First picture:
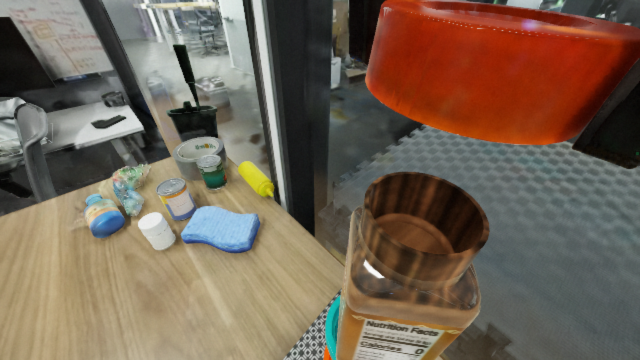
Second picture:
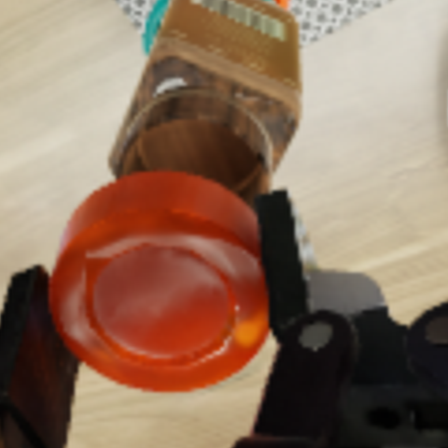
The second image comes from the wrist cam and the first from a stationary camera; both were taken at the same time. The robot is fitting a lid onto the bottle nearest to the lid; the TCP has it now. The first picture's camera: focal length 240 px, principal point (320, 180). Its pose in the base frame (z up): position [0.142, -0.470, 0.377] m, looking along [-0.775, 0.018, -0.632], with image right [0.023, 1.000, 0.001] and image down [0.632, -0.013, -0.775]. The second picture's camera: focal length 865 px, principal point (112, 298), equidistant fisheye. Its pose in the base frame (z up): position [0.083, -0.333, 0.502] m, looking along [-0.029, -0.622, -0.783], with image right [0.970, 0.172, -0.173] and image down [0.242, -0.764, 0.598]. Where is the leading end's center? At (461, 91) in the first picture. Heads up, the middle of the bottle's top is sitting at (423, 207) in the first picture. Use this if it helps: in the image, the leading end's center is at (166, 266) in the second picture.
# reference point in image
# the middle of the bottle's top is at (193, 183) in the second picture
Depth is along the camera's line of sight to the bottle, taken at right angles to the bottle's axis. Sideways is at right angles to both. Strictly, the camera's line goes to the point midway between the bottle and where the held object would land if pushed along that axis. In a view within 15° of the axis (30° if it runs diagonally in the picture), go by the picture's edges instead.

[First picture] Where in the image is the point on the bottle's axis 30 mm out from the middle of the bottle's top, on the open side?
(458, 118)

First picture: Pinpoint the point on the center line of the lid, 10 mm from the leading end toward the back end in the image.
(483, 42)

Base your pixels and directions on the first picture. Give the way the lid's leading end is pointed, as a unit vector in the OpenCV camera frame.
[-0.06, 0.75, 0.66]

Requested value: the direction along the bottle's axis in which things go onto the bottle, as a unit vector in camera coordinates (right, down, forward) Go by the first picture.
[0.00, 0.77, 0.63]

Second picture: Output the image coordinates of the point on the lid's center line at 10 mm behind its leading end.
(162, 294)

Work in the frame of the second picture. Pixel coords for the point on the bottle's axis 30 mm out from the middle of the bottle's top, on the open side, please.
(179, 252)

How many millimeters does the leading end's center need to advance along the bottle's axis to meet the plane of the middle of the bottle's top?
36 mm

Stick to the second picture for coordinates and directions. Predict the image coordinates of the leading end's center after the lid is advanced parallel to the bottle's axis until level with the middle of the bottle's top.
(184, 182)

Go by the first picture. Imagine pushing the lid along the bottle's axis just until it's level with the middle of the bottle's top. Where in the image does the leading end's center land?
(420, 202)

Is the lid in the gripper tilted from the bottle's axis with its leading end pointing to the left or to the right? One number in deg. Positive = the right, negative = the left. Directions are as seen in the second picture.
-2.7

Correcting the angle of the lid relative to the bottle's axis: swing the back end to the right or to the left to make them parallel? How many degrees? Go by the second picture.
2.7° left

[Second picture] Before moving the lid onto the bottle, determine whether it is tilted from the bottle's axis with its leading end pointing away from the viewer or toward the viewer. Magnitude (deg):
3.1° away
